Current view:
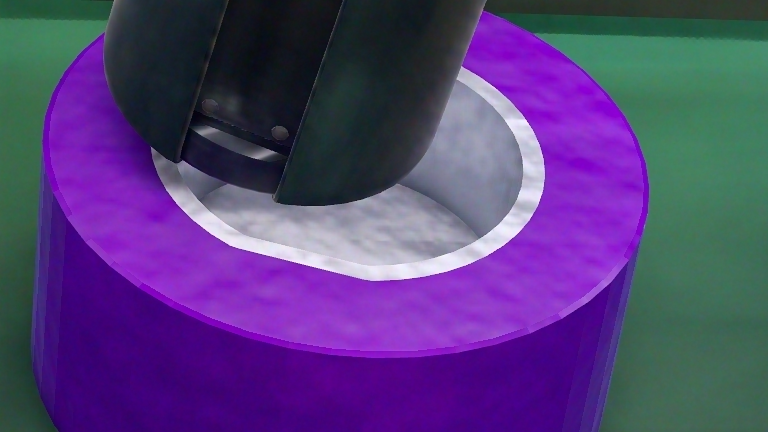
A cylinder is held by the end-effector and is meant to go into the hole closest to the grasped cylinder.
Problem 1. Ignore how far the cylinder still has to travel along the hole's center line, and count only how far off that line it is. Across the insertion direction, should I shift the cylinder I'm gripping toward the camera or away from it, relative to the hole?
I should shift it toward the camera.
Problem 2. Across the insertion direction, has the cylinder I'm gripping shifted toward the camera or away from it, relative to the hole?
It has shifted away from the camera.
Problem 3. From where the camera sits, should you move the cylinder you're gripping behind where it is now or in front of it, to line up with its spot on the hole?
In front
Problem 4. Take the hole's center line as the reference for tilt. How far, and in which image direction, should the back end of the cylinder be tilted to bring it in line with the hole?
9° to the left
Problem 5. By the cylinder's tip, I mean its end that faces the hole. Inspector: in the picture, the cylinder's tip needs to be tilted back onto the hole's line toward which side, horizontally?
Right
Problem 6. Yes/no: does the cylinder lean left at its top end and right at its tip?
no
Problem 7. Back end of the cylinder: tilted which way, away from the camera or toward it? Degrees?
Toward the camera, 4°
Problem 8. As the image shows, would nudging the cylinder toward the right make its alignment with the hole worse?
No
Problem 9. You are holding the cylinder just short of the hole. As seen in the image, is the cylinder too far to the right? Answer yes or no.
No
